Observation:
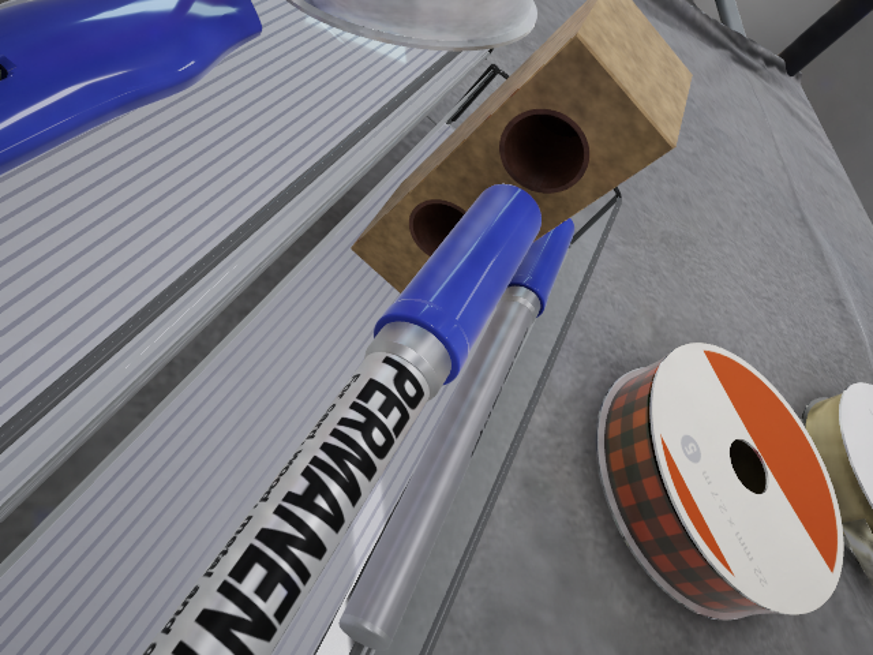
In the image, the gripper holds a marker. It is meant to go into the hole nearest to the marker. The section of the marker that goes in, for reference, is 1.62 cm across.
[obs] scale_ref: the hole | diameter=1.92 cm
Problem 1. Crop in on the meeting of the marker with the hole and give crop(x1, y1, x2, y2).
crop(260, 60, 630, 430)
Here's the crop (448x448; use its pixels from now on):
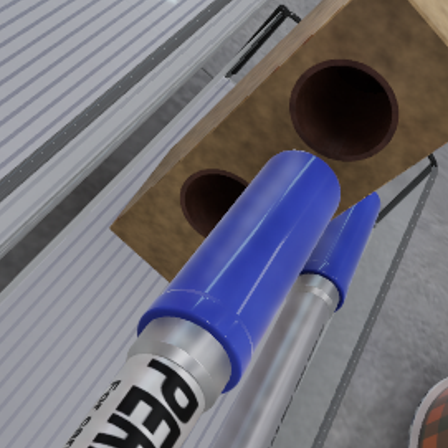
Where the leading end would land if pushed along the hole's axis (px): [327, 137]
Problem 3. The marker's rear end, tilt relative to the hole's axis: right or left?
Left
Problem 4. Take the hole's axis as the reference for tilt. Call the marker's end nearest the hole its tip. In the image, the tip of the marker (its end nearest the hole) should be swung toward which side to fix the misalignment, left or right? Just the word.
left
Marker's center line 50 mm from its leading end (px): [177, 367]
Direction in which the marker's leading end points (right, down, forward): [0.43, -0.64, 0.64]
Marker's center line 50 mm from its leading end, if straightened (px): [200, 378]
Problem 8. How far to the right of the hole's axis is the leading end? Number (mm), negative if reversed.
-0.5
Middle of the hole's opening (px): [342, 112]
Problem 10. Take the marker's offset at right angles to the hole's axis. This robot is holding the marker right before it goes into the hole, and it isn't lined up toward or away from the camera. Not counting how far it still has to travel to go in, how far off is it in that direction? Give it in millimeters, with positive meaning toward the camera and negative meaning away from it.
-6.6 mm
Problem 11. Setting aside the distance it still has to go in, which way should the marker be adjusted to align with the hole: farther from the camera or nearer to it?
Nearer
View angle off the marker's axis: 38°
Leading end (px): [301, 186]
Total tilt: 4°
